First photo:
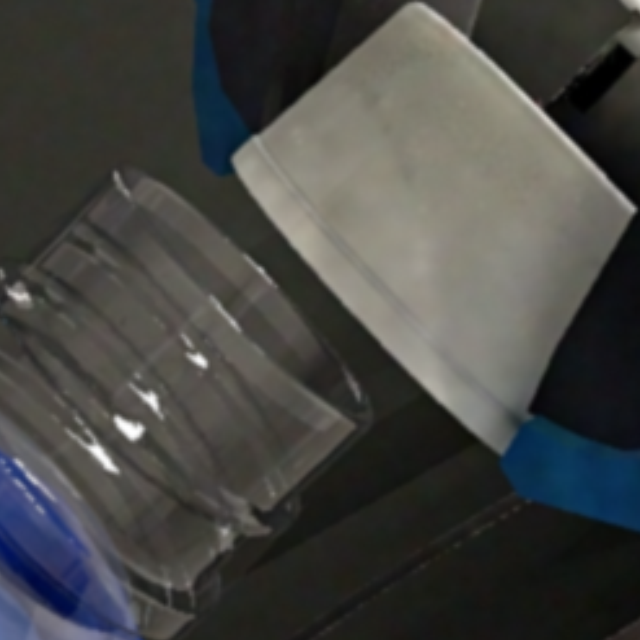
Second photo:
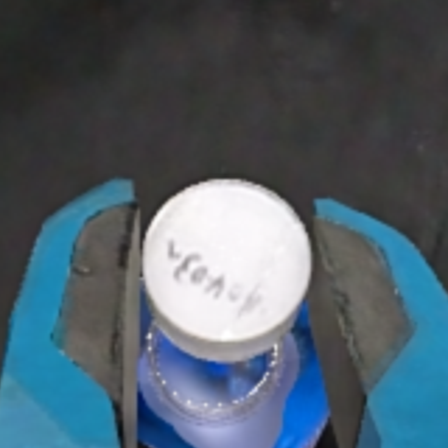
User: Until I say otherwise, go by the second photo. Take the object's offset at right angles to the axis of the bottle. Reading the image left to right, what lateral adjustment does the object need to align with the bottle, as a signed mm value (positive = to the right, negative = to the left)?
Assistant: -3.0 mm
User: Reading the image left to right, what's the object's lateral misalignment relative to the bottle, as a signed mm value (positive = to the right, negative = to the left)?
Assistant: +3.0 mm
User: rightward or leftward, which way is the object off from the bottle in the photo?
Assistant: rightward
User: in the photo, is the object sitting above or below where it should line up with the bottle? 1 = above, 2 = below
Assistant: 1
